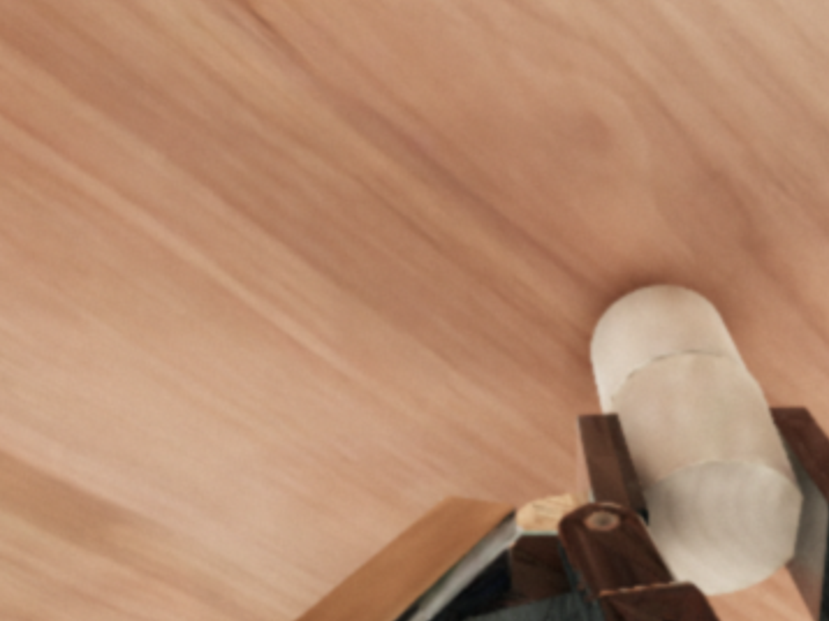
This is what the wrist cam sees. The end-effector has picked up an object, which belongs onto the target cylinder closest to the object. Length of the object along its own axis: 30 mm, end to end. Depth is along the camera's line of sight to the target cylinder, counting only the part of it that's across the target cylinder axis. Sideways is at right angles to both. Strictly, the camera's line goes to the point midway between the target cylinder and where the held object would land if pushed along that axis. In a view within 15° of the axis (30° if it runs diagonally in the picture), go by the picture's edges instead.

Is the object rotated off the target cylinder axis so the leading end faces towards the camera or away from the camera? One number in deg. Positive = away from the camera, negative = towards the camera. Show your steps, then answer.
If it were straight, the object would be seen about 34° from end-on
It's seen about 37° from end-on
Its rear end leans 37 - 34 = 3° away from the camera, so its leading end points towards the camera
=> -3

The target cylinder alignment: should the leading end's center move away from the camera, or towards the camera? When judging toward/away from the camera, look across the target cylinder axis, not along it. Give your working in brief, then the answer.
Leading end at [685, 418], target cylinder at [682, 418]
Gap along the axis ≈ 4.3 mm
Pushed straight on, it lands at [681, 406]
Its miss has a component of 11.6 px towards the camera
Scale that way ≈ 4.47 px/mm
Offset = 11.6 / 4.47 = 2.6 mm
=> away
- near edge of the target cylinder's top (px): [660, 354]
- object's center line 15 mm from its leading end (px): [700, 470]
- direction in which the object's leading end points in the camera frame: [-0.02, -0.56, 0.83]
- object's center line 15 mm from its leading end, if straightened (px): [702, 465]
